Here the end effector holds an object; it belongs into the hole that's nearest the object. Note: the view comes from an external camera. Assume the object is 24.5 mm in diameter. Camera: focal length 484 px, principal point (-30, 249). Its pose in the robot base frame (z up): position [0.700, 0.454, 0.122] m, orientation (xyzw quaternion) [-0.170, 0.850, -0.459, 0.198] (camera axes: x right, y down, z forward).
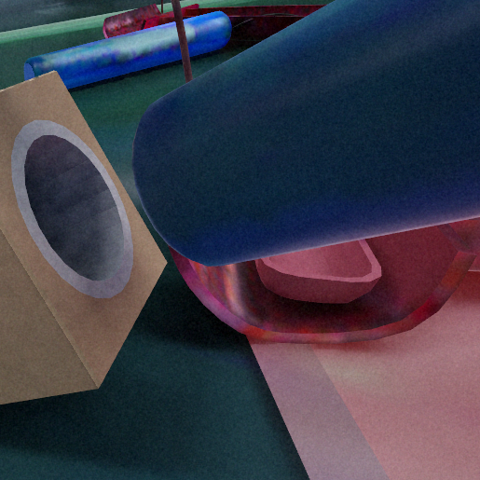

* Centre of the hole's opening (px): (78, 205)
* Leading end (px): (183, 184)
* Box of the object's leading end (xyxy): [125, 105, 234, 266]
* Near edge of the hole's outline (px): (37, 223)
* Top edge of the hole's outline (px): (44, 134)
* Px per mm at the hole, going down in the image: 6.1
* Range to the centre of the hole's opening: 8.1 cm
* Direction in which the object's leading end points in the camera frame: [-0.51, 0.21, 0.83]
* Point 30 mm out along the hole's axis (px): (279, 108)
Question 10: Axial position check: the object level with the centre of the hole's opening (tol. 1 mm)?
No
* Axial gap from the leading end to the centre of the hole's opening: 15.8 mm
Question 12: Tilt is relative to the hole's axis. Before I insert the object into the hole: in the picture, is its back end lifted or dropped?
Dropped
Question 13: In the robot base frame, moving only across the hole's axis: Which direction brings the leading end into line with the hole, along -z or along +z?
+z
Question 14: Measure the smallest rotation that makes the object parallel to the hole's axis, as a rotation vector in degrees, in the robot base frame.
[7, -1, 12]
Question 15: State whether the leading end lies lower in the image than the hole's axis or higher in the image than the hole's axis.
Lower
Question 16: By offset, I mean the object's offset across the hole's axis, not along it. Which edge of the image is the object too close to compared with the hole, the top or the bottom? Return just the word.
bottom
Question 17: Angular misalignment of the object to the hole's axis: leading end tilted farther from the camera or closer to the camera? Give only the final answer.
Farther
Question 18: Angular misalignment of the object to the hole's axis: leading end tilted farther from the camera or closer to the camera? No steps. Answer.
Farther
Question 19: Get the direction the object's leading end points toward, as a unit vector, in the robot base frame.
[0.83, -0.24, -0.50]
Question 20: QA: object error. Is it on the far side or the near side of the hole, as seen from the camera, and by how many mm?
Far side, 1.3 mm
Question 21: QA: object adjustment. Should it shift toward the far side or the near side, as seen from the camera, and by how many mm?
Near side, 1.3 mm
